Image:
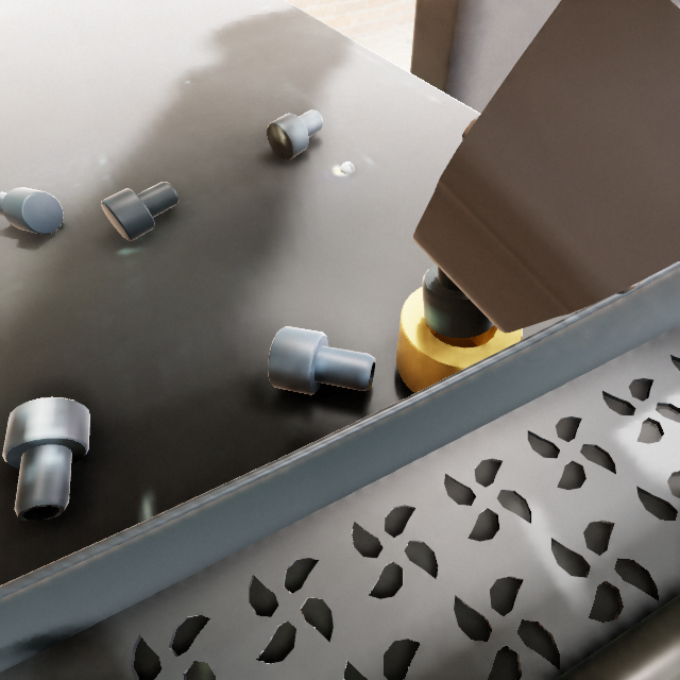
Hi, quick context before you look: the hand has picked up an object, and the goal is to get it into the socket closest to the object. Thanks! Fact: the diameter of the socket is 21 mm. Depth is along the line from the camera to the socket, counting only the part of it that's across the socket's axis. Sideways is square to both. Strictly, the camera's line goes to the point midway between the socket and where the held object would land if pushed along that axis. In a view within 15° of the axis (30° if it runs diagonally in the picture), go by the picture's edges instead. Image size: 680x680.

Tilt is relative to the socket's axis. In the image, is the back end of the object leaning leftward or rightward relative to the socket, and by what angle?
Leftward, 11°
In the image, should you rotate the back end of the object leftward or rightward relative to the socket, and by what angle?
Rightward, 11°
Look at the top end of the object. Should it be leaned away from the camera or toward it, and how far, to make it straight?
Toward the camera, 3 degrees
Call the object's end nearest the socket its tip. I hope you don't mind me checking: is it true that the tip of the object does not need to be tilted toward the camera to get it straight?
Yes
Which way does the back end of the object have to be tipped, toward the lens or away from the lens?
Toward the lens
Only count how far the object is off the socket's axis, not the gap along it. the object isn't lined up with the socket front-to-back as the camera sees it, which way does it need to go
back, away from the camera
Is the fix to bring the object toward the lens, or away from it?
Away from the lens, 2 mm.
